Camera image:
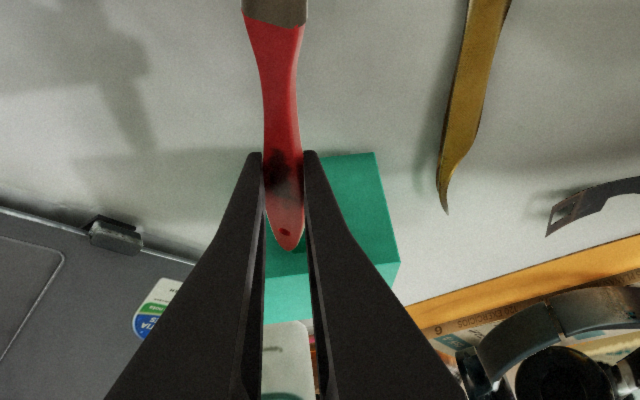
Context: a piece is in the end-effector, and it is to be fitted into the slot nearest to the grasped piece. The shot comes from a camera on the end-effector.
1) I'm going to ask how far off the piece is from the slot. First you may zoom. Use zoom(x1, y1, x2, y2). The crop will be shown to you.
zoom(200, 180, 340, 320)
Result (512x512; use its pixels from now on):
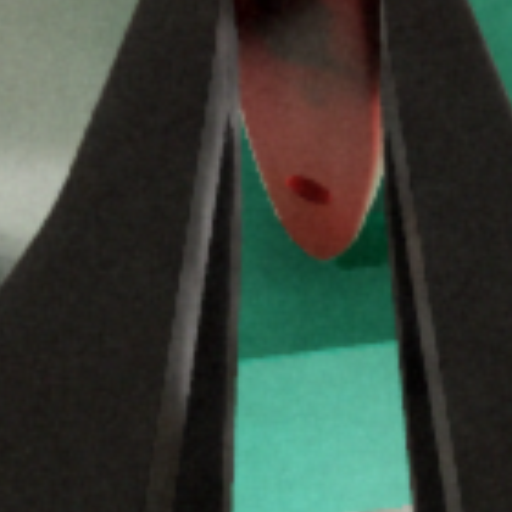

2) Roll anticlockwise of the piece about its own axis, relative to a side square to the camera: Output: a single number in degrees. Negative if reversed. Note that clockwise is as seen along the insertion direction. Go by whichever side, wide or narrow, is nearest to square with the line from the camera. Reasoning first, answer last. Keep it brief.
Across its leading end, its midline runs from (304, 231) to (345, 246)
Square to the camera, that would run from (302, 240) to (347, 237)
So it's rolled about 26° clockwise
Answer: -26

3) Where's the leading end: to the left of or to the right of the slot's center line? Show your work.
Leading end at (325, 239), slot at (399, 236)
Gap along the axis ≈ 2.1 mm
Pushed straight in, it lands at (326, 248)
Its miss has a component of 74.0 px to the left
Scale that way ≈ 10.55 px/mm
Offset = 74.0 / 10.55 = 7.0 mm
Answer: left

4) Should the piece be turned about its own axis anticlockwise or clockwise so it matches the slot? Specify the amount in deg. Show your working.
Across its leading end, its midline runs from (304, 231) to (345, 246)
Matched to the slot, that would run from (302, 241) to (347, 236)
So it's rolled about 29° clockwise
Answer: 29 deg anticlockwise

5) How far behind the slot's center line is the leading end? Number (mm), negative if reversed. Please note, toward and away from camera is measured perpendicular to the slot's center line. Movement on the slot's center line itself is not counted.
-0.9
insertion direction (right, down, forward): [-0.01, 0.51, 0.86]
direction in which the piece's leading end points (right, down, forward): [-0.02, 0.51, 0.86]
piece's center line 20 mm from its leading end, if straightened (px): (315, 136)
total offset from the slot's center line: 7.1 mm
